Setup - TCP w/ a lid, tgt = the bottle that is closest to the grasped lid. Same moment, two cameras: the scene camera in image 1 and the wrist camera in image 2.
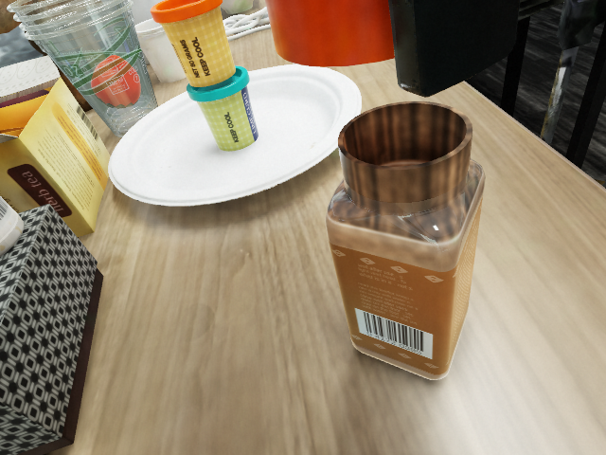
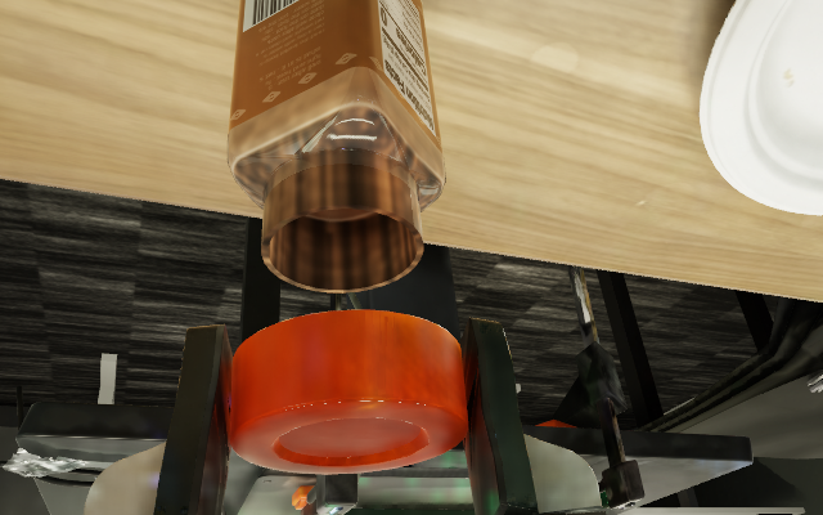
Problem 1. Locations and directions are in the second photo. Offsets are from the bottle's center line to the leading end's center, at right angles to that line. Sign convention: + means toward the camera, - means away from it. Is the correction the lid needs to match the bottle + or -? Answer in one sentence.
The correction is -.
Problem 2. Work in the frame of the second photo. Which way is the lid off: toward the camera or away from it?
Toward the camera, 7.8 mm.
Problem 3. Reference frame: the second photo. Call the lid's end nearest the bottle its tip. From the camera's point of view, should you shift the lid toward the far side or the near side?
The far side
